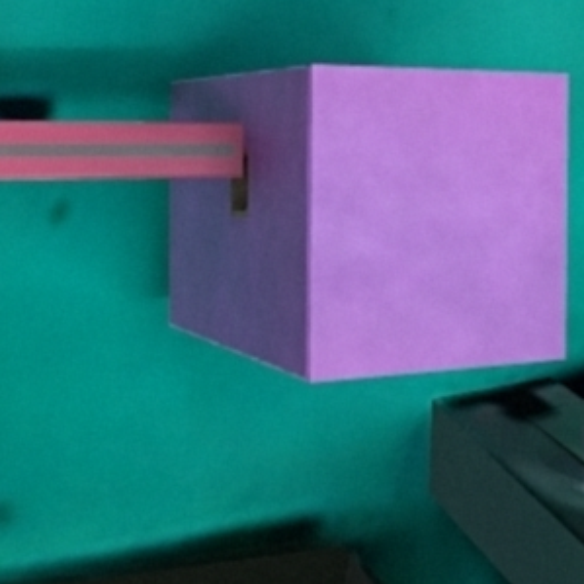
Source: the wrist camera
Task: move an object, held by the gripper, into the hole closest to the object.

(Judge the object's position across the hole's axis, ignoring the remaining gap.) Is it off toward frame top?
Yes

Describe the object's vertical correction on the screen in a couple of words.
Move it down

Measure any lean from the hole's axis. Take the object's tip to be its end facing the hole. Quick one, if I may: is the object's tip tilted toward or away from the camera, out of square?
Toward

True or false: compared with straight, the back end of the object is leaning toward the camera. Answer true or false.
false

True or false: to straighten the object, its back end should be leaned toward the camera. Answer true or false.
true

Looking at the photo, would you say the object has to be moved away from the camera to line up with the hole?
Yes
